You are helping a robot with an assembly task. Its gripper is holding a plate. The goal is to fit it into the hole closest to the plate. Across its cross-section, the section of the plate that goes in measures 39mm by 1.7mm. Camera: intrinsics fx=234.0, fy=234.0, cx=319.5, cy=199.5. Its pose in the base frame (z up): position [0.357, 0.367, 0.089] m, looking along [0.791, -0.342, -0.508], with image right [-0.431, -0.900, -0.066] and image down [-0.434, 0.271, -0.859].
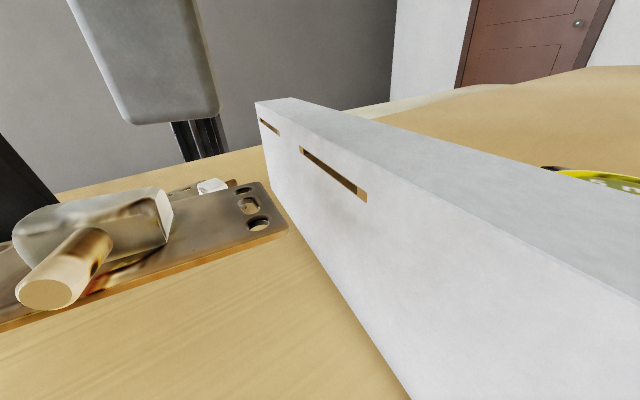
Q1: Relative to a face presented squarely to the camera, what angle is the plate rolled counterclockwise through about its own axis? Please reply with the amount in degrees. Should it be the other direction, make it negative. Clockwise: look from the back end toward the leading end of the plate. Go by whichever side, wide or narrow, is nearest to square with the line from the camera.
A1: -24
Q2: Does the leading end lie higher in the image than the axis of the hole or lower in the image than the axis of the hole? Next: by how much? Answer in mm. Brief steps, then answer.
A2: Leading end at (273, 200), hole at (324, 167)
Gap along the axis ≈ 20.9 mm
Pushed straight in, it lands at (334, 183)
Its miss has a component of 17.9 px down in the image
Scale that way ≈ 2.96 px/mm
Offset = 17.9 / 2.96 = 6.0 mm
So: Lower, 6.0 mm
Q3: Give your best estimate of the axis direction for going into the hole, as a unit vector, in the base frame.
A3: [0.00, -1.00, 0.00]
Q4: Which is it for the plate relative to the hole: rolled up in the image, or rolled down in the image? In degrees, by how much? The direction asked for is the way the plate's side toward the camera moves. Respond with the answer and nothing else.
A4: Up, 6°
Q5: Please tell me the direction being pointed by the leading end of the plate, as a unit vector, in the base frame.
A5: [0.00, -1.00, -0.01]
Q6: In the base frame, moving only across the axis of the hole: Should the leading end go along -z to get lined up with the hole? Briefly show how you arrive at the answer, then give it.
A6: Move down in the image ≈ -6.0 mm, along [-0.46, 0.00, -0.89]
Move farther from the camera ≈ 4.1 mm, along [0.89, 0.00, -0.46]
z: -6.0 × -0.89 + 4.1 × -0.46 = 3.5 mm
So: No
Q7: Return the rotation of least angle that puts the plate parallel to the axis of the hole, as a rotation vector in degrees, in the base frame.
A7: [0, 0, 0]
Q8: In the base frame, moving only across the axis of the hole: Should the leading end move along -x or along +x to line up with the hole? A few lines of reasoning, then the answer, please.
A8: Move down in the image ≈ -6.0 mm, along [-0.46, 0.00, -0.89]
Move farther from the camera ≈ 4.1 mm, along [0.89, 0.00, -0.46]
x: -6.0 × -0.46 + 4.1 × 0.89 = 6.4 mm
So: +x
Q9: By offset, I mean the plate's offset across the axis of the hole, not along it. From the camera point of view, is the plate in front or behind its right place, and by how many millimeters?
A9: In front, 4.1 mm
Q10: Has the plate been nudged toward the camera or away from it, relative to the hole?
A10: Toward it
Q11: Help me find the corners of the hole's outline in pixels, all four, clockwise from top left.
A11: (302, 148), (357, 186), (357, 195), (303, 154)
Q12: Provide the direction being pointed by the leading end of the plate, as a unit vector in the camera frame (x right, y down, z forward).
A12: [0.90, -0.27, 0.35]
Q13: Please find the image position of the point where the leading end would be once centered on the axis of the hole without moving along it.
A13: (265, 182)
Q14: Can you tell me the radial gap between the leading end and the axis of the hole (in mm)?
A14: 7.3 mm
